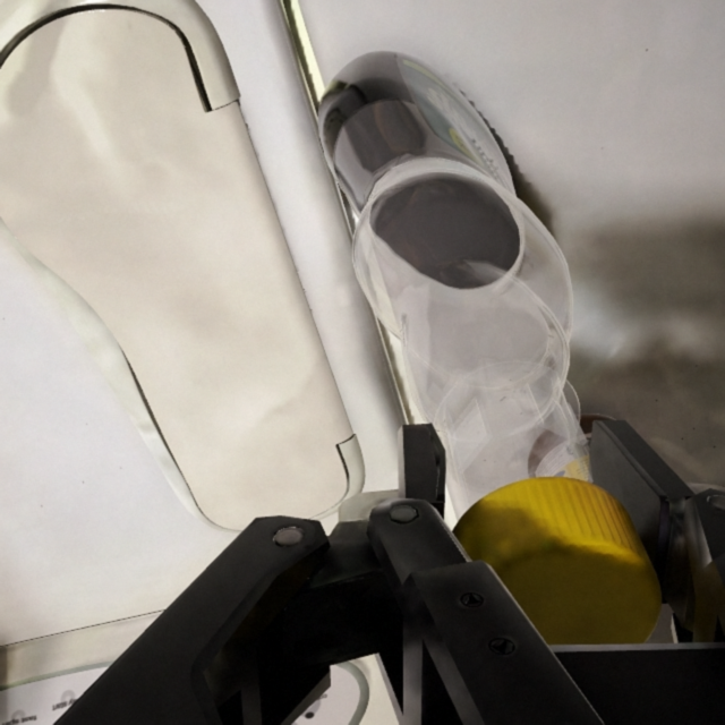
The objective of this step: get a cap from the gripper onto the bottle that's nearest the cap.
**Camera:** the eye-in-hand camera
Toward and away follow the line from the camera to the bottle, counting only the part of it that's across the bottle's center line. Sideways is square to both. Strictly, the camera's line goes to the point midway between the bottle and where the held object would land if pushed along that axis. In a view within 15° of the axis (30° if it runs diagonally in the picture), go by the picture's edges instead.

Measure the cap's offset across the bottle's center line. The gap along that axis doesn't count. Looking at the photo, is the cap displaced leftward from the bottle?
Yes
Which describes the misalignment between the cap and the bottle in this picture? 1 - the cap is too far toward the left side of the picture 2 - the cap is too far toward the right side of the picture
1
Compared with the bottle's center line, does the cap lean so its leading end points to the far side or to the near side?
far side
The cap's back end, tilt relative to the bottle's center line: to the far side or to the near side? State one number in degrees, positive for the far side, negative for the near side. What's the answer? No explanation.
-4
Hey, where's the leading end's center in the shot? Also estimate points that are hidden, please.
[539, 549]
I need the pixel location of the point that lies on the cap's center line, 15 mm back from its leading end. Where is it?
[558, 612]
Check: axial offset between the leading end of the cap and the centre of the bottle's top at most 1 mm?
no
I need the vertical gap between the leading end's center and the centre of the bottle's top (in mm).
19.5 mm
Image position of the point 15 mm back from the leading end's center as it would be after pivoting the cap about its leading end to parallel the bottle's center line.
[561, 616]
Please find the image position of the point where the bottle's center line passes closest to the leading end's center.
[549, 547]
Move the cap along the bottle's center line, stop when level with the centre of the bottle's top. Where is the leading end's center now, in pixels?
[516, 479]
